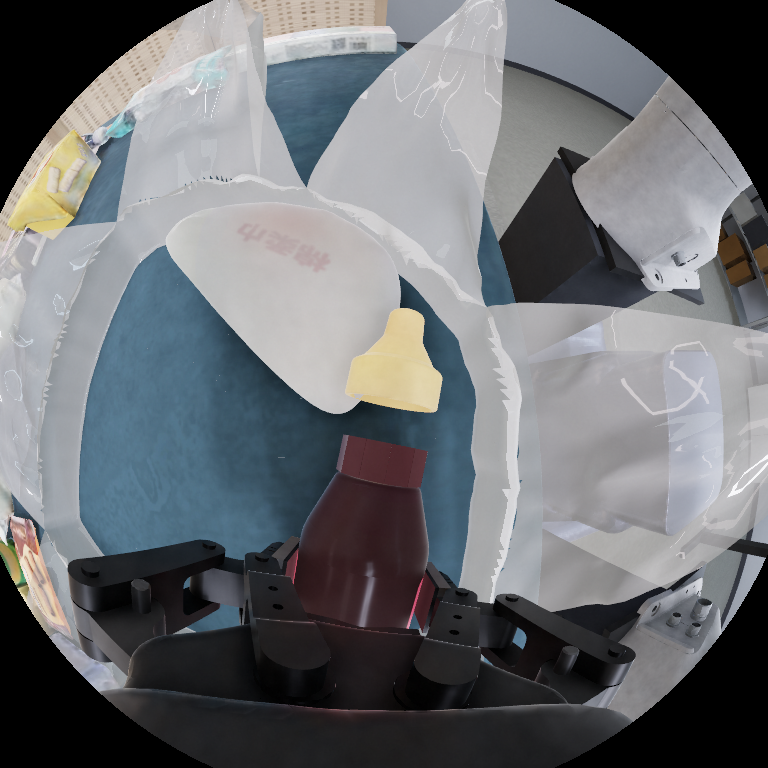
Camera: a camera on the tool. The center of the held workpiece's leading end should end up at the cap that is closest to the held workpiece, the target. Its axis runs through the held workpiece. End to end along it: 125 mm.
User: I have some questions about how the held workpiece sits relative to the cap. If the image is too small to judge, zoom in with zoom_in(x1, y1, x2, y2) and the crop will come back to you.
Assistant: zoom_in(260, 330, 590, 660)
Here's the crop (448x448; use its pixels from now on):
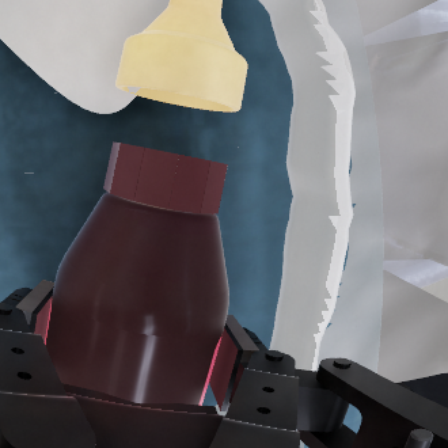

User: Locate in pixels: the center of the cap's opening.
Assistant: (177, 99)

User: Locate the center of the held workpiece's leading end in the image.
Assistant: (171, 154)

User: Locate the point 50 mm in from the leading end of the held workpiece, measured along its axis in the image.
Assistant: (140, 301)

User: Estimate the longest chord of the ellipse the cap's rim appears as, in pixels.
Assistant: 113 px

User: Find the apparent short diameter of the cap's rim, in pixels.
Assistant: 11 px

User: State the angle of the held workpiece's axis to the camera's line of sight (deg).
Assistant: 89°

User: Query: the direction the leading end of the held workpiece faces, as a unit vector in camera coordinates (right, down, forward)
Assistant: [0.20, -0.96, 0.22]

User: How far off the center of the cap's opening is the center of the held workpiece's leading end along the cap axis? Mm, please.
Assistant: 18.0 mm

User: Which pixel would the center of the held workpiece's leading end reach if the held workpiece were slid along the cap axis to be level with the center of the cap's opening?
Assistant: (182, 98)

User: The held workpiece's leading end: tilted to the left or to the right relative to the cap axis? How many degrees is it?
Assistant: 0°

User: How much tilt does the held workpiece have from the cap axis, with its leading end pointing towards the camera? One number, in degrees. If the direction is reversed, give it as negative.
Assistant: -3

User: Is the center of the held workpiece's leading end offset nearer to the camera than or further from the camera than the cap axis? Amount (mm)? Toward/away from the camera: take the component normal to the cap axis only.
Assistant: Can't tell exactly from this view: probably between 18.0 mm nearer and 3.0 mm further. A closer look or another angle would help.
